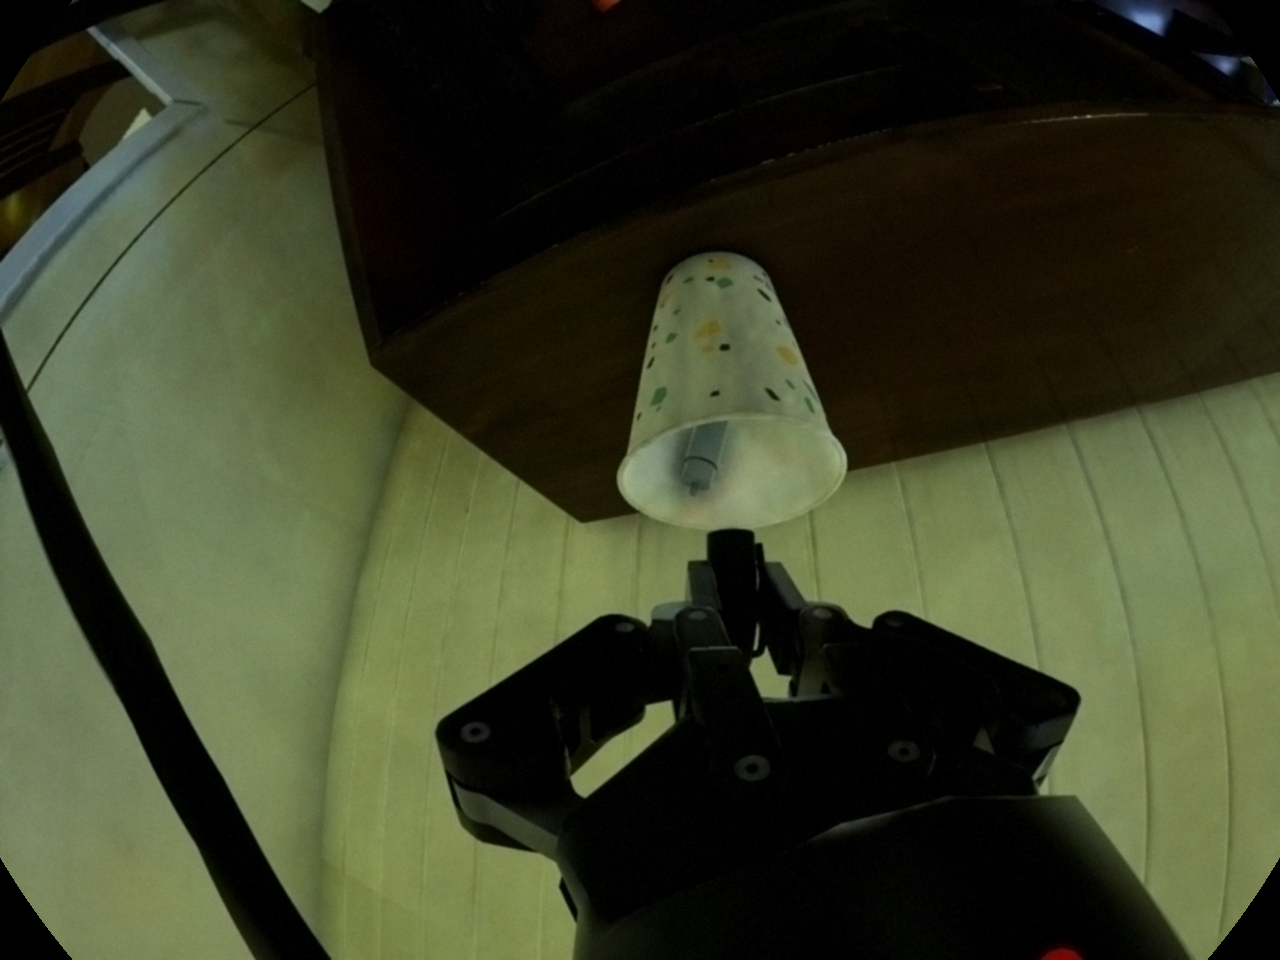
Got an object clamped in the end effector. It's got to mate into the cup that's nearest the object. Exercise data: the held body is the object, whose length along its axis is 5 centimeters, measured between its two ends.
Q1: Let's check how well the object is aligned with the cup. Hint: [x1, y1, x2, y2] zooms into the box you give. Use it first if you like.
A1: [540, 310, 930, 700]
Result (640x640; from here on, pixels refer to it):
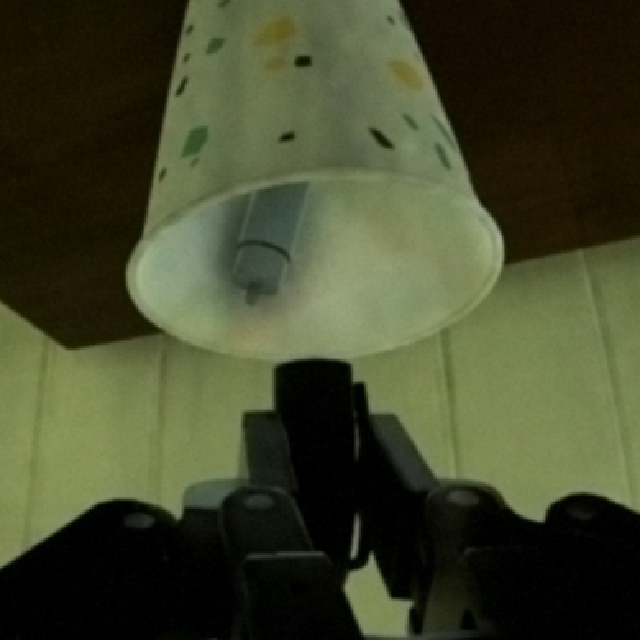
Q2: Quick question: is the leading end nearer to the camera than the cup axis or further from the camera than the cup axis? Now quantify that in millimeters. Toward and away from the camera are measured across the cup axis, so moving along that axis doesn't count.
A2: nearer, 9 mm
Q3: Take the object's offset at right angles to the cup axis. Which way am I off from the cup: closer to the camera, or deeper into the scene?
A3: Closer to the camera.
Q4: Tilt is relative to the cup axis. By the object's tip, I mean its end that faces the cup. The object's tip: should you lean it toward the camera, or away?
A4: away
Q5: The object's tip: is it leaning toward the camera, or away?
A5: toward
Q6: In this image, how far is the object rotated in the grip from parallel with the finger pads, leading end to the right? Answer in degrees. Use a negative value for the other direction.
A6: 0
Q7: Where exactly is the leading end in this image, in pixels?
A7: (312, 369)
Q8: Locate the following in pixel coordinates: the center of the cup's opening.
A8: (315, 284)
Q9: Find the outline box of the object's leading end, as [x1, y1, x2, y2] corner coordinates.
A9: [272, 358, 352, 379]
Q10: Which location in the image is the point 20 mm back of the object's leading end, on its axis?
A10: (315, 462)
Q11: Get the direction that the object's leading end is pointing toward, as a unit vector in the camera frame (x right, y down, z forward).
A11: [0.02, -0.93, 0.37]
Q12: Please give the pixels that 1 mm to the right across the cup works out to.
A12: 4.2
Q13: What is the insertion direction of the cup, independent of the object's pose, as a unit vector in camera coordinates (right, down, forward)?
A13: [0.04, -0.87, 0.50]
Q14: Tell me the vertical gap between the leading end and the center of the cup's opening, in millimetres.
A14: 26 mm
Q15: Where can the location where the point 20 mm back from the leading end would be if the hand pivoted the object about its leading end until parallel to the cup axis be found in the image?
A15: (315, 459)
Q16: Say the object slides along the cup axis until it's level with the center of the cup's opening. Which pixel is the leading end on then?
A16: (308, 264)
